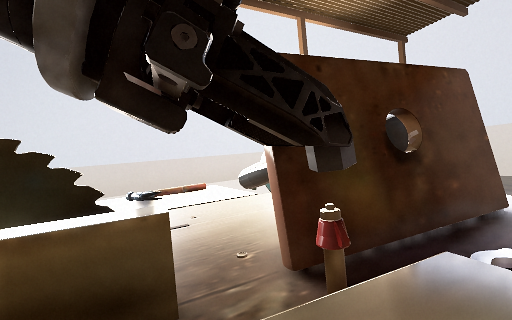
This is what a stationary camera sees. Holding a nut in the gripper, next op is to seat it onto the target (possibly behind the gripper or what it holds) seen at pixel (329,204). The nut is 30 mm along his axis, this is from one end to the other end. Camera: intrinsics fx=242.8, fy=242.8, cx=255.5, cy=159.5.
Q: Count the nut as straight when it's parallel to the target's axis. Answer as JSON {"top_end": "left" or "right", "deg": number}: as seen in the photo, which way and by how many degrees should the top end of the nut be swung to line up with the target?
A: {"top_end": "right", "deg": 4.5}
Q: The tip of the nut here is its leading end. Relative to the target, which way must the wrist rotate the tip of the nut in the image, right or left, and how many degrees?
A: Left, 4.5 degrees
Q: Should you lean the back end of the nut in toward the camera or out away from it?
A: away
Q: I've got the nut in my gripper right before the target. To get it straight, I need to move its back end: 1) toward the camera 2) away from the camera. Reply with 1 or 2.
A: 2
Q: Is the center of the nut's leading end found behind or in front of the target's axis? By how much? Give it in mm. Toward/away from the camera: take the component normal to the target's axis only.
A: Hard to tell from this view: somewhere between 10.0 mm in front and 2.0 mm behind. A closer look or another angle would help.
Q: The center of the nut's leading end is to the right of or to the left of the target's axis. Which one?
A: Right
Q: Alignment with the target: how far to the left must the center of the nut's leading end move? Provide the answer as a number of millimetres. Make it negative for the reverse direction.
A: 3.2
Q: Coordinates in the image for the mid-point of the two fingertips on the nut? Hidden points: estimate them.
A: (335, 136)
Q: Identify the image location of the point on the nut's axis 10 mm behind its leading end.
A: (329, 148)
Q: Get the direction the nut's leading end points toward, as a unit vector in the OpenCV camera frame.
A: [0.21, 0.96, 0.15]
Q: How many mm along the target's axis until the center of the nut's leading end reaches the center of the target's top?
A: 20.9 mm
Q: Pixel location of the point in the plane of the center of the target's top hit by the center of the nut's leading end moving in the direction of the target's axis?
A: (335, 204)
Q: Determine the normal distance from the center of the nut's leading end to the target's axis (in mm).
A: 3.5 mm
